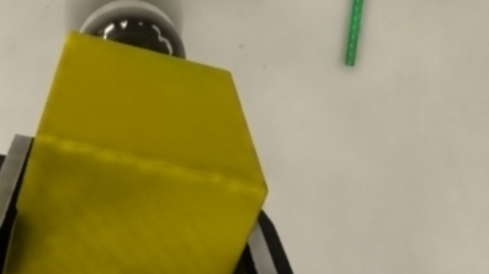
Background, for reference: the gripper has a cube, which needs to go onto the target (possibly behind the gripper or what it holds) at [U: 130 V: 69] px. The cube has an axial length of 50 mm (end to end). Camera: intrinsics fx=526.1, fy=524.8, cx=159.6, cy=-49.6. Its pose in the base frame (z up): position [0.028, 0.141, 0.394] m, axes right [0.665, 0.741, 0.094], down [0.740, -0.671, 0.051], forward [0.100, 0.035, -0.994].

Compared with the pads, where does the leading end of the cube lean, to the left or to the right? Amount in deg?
0°
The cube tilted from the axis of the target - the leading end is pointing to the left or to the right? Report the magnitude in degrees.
right, 5°
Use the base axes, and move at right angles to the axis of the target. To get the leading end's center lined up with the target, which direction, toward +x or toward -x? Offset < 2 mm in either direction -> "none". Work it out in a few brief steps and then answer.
Move to the right ≈ 2.3 mm, along [0.58, 0.81, 0.00]
Move away from the viewer ≈ -6.7 mm, along [0.81, -0.58, 0.00]
x: 2.3 × 0.58 + -6.7 × 0.81 = -4.1 mm
Answer: -x
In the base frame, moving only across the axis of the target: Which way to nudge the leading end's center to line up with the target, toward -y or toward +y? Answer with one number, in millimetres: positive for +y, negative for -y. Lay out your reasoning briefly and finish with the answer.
Move to the right ≈ 2.3 mm, along [0.58, 0.81, 0.00]
Move away from the viewer ≈ -6.7 mm, along [0.81, -0.58, 0.00]
y: 2.3 × 0.81 + -6.7 × -0.58 = 5.7 mm
Answer: 5.7
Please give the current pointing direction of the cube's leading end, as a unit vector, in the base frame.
[-0.13, 0.20, -0.97]
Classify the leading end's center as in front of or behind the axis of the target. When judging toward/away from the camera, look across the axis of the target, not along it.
behind
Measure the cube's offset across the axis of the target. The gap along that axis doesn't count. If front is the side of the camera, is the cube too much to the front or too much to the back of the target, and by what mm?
Too much to the back, 6.7 mm.
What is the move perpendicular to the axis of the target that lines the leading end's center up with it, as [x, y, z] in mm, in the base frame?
[-4.1, 5.8, 0.0]
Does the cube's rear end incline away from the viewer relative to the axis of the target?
yes
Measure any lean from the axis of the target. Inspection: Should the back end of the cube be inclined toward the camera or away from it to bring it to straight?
The back end should be inclined 13° toward the camera.
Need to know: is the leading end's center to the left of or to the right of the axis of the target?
left
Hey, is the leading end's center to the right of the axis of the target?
no
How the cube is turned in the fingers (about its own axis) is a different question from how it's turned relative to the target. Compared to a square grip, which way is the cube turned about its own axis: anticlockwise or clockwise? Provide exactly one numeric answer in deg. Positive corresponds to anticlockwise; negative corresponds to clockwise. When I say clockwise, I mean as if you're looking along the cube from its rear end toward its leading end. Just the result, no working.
-2
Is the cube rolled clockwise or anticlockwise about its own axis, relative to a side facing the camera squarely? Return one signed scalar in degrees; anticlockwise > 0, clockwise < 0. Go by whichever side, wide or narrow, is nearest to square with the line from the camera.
-14
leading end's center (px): [129, 119]
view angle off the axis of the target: 16°
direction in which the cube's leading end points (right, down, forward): [-0.03, -0.28, 0.96]
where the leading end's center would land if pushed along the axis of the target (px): [126, 88]
